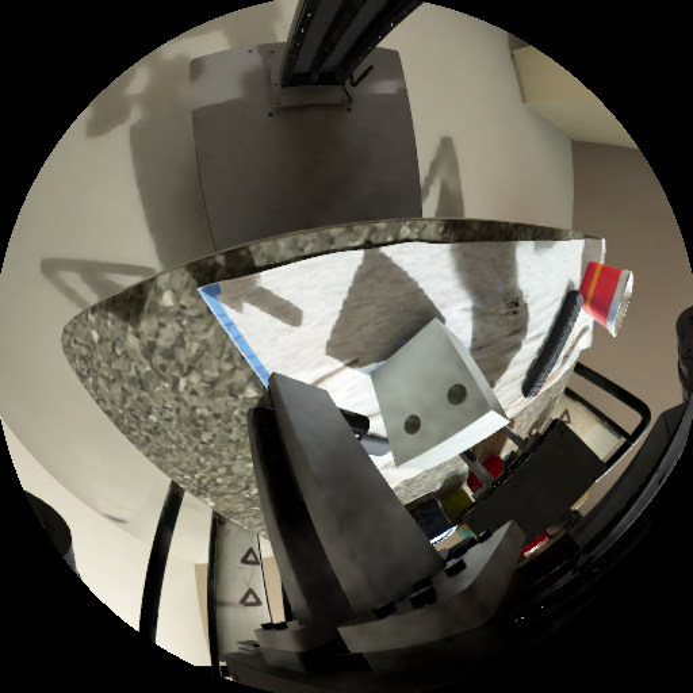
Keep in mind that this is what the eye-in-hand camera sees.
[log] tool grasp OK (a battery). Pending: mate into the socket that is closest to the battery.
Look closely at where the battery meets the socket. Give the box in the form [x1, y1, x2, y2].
[310, 370, 450, 510]
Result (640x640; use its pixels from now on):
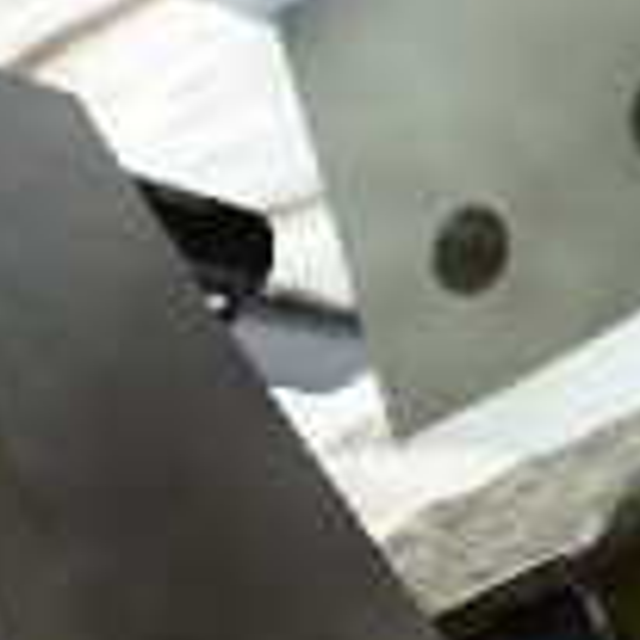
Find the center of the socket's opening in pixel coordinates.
(469, 250)
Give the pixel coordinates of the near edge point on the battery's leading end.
(278, 267)
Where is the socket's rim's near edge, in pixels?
(506, 258)
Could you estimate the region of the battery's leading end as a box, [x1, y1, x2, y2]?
[212, 210, 281, 304]
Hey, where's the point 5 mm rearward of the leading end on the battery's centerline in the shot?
(210, 247)
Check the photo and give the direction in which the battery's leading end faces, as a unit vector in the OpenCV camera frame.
[0.75, 0.40, 0.53]
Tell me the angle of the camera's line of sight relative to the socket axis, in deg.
36.7
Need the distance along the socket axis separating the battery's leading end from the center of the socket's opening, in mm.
31.3
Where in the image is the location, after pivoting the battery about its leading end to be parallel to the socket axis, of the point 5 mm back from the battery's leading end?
(210, 248)
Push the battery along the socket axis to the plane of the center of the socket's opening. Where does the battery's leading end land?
(425, 300)
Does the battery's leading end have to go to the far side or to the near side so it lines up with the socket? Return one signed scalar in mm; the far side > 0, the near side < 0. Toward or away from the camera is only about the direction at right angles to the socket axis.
-4.5
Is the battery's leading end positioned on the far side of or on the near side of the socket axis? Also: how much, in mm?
4.5 mm to the far side
